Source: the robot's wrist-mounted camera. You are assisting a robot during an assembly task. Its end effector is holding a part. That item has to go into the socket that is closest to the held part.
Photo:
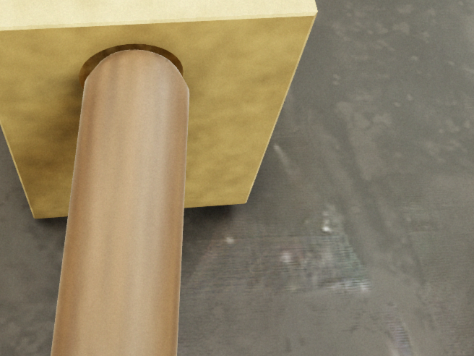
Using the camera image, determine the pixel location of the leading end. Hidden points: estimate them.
(138, 73)
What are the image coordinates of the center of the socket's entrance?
(131, 76)
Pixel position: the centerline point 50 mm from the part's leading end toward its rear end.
(118, 304)
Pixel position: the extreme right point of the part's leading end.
(182, 74)
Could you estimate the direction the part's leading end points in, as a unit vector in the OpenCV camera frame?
[0.05, -0.88, 0.48]
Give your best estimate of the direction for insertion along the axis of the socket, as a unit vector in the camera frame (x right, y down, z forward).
[-0.10, -0.88, 0.46]
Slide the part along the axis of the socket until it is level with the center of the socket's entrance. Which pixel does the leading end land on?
(137, 65)
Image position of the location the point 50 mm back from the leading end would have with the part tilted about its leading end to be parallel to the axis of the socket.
(160, 305)
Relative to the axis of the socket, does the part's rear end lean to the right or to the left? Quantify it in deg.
left, 8 degrees
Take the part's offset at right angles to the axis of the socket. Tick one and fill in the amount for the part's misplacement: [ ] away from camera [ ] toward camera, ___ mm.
Toward camera, 4 mm
